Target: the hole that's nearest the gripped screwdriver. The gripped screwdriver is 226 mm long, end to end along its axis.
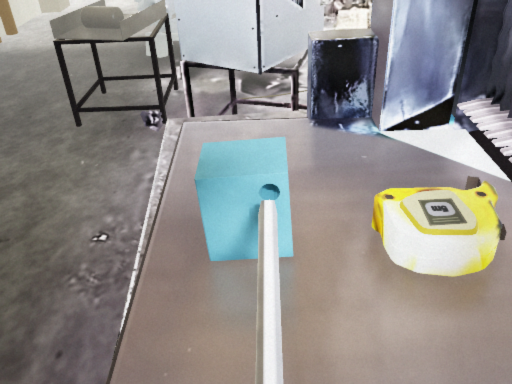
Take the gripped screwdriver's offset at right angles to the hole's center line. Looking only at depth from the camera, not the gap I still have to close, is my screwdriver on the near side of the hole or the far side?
It's on the near side.
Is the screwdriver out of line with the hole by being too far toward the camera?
Yes
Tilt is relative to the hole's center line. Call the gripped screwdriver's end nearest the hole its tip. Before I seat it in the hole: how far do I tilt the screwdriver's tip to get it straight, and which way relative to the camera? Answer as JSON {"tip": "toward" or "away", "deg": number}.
{"tip": "toward", "deg": 1.9}
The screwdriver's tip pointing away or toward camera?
away
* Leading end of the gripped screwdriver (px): x=267, y=200
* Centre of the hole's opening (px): x=269, y=192
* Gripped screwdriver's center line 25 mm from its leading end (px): x=267, y=233
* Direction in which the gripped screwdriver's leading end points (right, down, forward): [0.03, -0.52, 0.86]
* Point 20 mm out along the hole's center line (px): x=269, y=217
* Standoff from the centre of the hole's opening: 12.6 mm
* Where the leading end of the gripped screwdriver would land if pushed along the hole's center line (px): x=267, y=185
